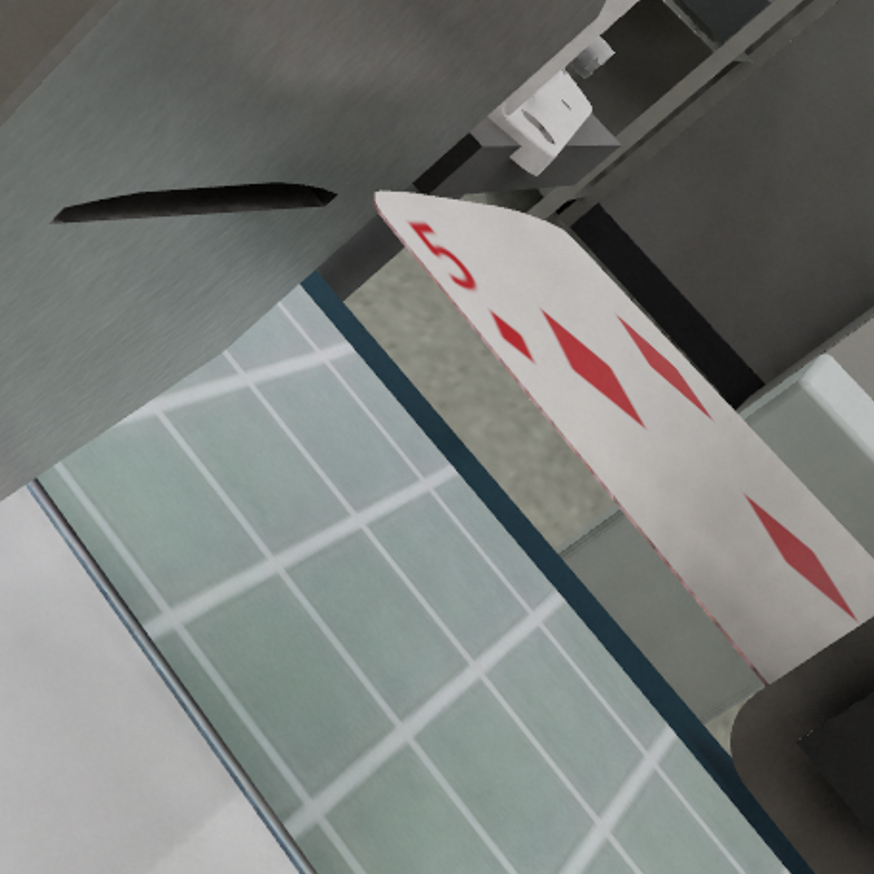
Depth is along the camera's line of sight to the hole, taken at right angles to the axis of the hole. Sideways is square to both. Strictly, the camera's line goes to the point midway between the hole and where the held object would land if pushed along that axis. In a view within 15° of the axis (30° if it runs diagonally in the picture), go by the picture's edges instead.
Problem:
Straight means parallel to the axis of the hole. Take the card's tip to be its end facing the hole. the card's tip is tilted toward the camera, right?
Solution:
no

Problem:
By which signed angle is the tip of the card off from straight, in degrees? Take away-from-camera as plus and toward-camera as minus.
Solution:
+7°

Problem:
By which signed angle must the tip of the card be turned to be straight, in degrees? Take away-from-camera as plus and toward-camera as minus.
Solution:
-7°

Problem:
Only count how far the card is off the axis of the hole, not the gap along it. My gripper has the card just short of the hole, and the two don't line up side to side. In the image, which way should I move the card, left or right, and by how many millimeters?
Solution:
Left, 17.4 mm

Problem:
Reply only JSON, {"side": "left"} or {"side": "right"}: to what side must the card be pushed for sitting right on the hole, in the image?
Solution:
{"side": "left"}

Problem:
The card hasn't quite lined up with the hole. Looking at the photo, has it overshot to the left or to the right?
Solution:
It has overshot to the right.

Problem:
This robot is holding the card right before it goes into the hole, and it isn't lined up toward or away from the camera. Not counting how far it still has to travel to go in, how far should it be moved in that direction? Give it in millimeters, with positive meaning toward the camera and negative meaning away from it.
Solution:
+23.3 mm

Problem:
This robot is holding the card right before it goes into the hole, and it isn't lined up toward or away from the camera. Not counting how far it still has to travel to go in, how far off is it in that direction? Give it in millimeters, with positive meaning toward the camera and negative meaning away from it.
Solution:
-23.3 mm

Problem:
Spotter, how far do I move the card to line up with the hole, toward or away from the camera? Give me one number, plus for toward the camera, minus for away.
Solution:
+23.3 mm
